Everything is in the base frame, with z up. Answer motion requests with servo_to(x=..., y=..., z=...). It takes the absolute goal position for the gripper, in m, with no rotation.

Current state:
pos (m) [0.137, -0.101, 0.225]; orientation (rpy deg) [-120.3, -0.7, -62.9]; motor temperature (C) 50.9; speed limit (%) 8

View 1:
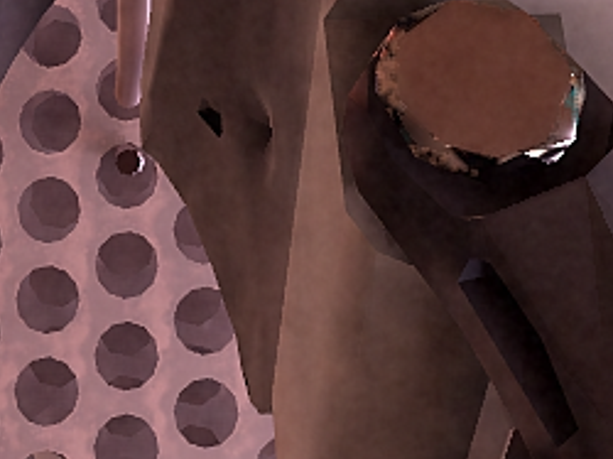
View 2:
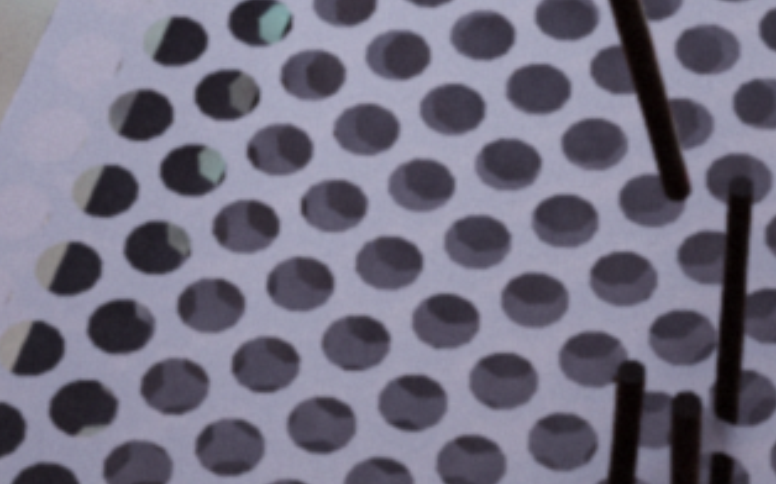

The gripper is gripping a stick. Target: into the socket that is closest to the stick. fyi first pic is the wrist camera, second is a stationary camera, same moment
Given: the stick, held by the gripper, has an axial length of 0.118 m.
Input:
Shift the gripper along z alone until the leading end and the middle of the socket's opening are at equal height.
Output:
servo_to(x=0.137, y=-0.101, z=0.181)
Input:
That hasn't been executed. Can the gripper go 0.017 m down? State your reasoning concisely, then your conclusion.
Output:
Now at [0.137, -0.101, 0.225]
Move by [0.000, 0.000, -0.017]
x: 0.137 + 0.000 = 0.137
y: -0.101 + 0.000 = -0.101
z: 0.225 - 0.017 = 0.208
Answer: servo_to(x=0.137, y=-0.101, z=0.208)
